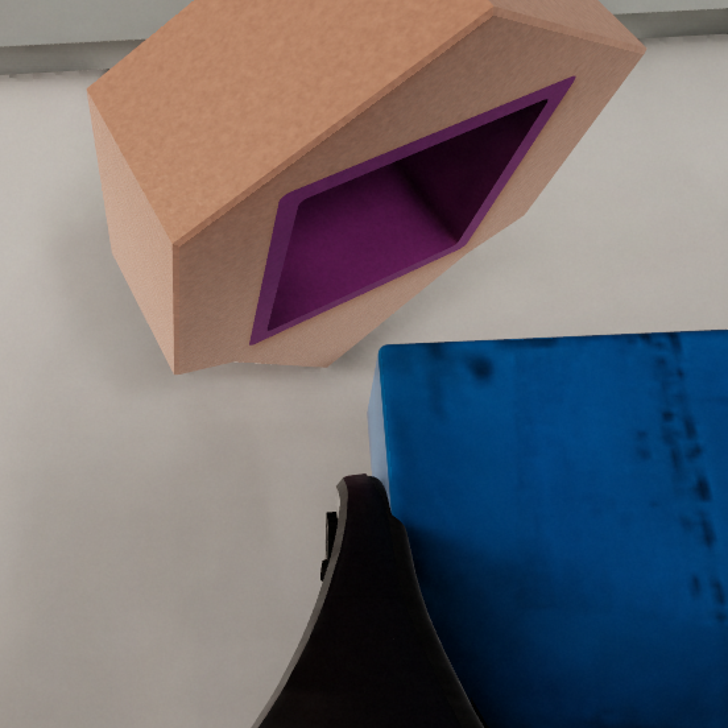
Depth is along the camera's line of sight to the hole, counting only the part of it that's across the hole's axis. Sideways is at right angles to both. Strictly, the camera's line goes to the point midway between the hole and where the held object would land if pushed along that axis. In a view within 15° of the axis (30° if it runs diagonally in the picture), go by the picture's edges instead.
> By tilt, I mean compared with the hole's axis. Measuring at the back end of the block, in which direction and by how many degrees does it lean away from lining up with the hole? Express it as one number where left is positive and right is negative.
+26°
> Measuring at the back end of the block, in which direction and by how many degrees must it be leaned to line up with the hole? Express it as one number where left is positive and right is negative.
-26°
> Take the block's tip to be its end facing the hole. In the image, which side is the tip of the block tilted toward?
Right
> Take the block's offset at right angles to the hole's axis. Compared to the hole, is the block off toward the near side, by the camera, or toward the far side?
Toward the near side, 5 mm.
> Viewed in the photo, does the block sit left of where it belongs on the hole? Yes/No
No
